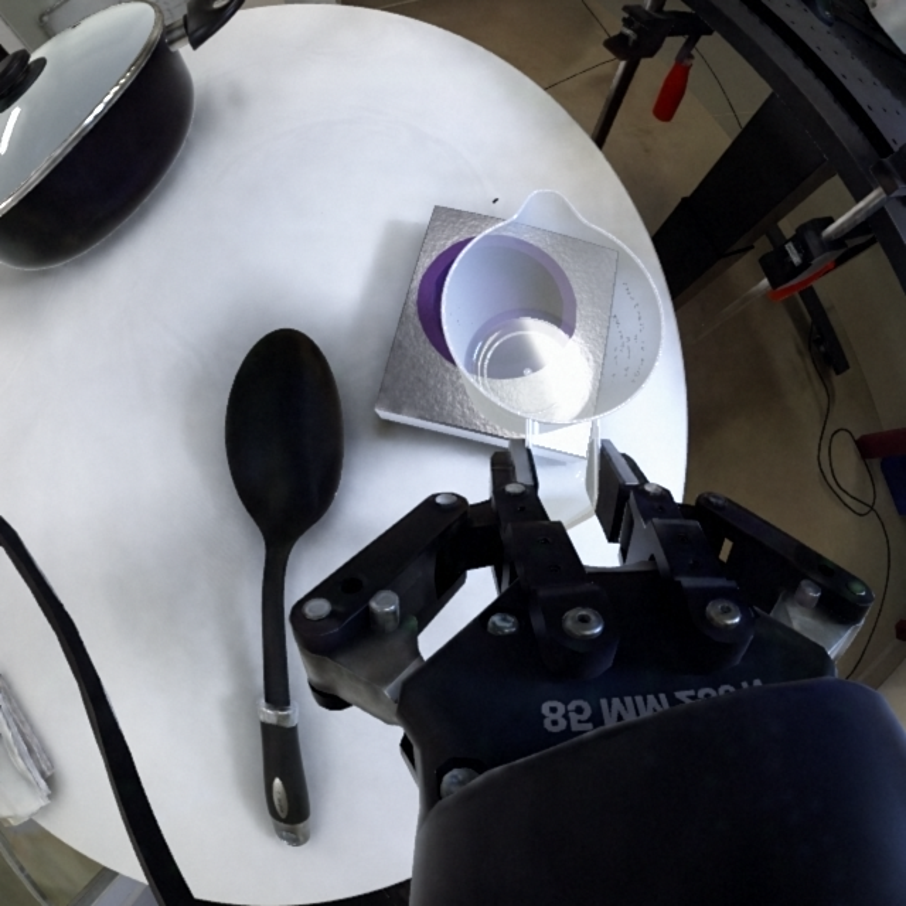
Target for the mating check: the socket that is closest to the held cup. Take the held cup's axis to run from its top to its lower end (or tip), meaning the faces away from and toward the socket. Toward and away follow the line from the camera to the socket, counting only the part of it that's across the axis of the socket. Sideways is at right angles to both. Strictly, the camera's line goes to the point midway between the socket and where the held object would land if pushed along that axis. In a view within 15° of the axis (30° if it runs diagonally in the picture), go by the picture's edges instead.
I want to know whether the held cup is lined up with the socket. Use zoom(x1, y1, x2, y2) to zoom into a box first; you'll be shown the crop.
zoom(270, 150, 790, 670)
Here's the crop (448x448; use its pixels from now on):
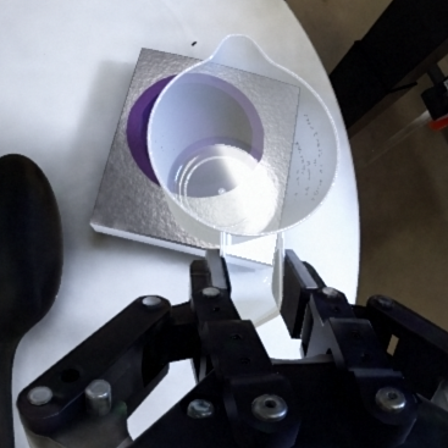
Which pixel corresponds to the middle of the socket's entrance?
(196, 131)
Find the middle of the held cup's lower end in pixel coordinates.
(221, 192)
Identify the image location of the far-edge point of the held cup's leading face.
(239, 149)
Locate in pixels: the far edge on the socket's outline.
(216, 87)
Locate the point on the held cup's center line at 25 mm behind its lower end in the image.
(227, 180)
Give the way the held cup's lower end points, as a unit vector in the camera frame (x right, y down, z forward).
[0.03, 0.10, 0.99]
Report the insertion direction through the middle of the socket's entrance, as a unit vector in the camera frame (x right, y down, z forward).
[-0.02, 0.09, 1.00]
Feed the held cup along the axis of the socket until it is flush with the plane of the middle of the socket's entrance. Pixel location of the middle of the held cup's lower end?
(220, 193)
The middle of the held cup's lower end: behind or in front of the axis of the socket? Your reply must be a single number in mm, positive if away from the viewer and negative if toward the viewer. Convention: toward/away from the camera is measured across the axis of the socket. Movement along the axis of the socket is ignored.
-33.0
